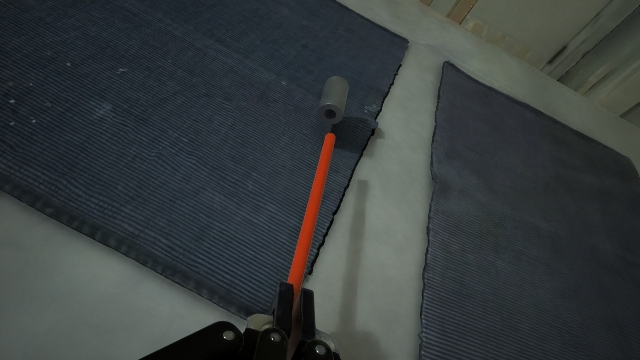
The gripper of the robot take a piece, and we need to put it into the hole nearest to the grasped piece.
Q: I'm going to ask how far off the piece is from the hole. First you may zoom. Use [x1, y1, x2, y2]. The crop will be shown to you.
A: [280, 60, 380, 160]
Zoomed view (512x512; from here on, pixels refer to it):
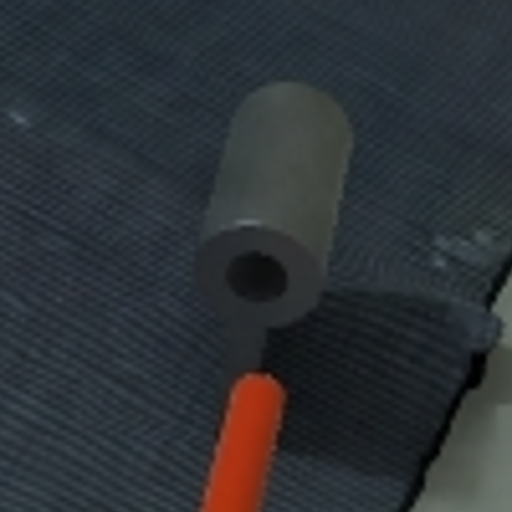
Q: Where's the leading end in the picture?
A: (259, 393)
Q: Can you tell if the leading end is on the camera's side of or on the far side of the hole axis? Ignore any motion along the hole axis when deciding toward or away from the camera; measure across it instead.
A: camera's side
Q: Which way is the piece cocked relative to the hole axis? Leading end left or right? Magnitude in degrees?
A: right, 1°
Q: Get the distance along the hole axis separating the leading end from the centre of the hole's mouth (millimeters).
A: 28.5 mm
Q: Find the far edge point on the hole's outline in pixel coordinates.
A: (251, 301)
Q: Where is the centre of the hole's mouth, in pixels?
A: (257, 277)
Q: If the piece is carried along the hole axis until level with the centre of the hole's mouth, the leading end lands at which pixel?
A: (286, 274)
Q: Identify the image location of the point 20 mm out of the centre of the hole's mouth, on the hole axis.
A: (237, 359)
